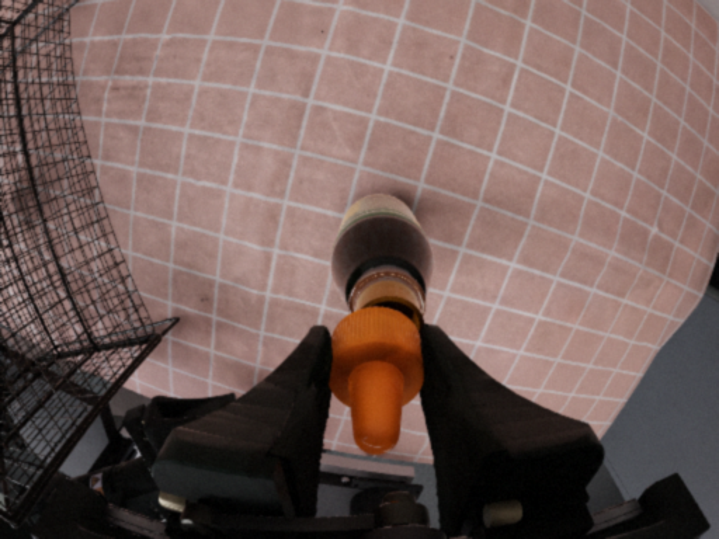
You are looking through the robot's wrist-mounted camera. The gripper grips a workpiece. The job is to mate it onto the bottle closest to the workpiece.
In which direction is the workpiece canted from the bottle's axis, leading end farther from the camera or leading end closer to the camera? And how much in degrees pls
3° closer

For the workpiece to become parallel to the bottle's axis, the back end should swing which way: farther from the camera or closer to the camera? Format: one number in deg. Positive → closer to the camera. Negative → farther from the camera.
+3

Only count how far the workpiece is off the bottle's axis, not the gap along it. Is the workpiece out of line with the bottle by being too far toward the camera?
No

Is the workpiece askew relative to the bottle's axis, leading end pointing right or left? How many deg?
0°

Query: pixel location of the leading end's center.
[375, 345]

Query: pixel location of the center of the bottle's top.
[388, 328]

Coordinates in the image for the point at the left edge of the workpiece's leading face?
[331, 347]

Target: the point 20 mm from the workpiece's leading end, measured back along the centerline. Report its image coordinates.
[376, 382]

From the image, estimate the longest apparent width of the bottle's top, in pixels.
72

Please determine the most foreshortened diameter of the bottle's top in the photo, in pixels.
62

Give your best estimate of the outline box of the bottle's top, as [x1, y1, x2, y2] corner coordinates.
[353, 296, 424, 358]

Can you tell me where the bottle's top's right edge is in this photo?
[424, 326]

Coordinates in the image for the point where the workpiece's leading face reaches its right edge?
[420, 341]

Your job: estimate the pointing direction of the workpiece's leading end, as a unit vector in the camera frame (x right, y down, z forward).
[0.02, -0.38, 0.92]

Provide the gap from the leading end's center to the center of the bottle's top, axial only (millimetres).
3.3

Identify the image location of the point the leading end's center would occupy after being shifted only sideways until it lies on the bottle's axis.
[389, 333]

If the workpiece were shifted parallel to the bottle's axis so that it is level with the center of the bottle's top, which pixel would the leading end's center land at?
[375, 340]
